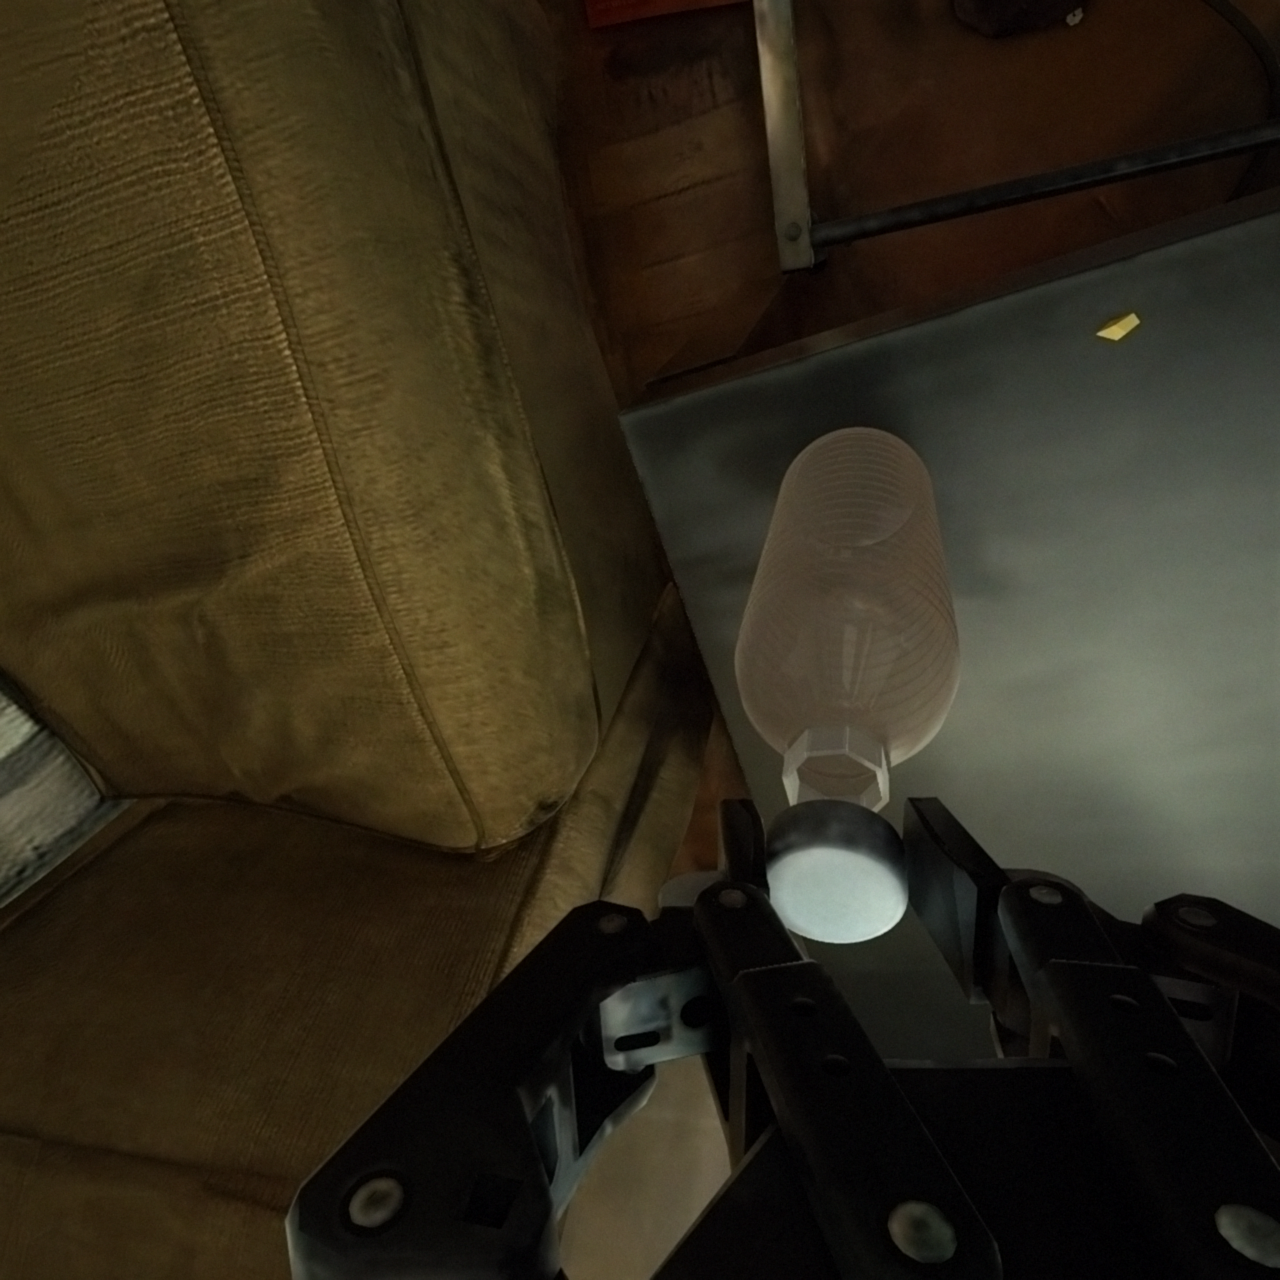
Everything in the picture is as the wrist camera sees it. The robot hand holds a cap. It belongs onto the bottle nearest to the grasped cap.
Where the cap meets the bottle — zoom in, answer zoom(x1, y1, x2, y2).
zoom(730, 710, 950, 930)
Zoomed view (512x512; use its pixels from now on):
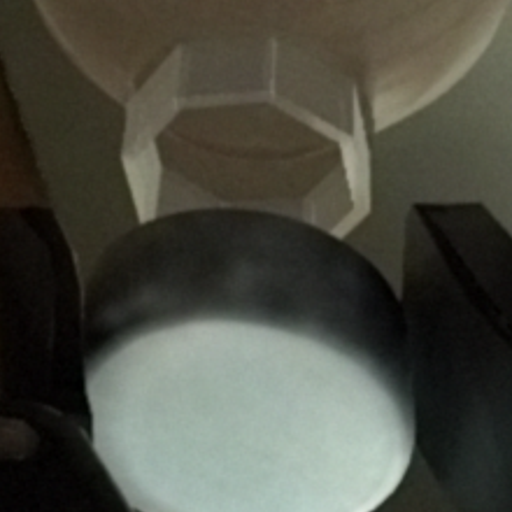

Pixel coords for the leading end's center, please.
(236, 326)

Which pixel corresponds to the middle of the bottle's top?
(244, 184)

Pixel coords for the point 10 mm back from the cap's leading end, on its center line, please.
(233, 410)

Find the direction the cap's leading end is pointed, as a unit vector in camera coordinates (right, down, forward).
[0.23, -0.51, 0.83]

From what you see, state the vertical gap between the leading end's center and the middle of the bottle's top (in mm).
17.6 mm

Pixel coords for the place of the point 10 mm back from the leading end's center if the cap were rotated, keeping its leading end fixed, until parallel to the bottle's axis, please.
(232, 410)

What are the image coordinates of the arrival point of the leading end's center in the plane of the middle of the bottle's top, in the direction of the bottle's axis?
(243, 198)

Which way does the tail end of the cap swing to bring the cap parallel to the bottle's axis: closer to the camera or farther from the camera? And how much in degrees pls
0 degrees

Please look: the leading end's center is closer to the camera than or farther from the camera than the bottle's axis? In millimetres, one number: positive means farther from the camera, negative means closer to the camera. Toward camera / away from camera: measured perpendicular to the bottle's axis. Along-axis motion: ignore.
1.9

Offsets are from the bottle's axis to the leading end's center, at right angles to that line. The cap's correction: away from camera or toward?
Toward the camera.

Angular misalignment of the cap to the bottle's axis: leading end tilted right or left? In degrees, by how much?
left, 1 degree

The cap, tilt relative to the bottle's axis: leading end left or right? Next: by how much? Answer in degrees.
left, 1 degree
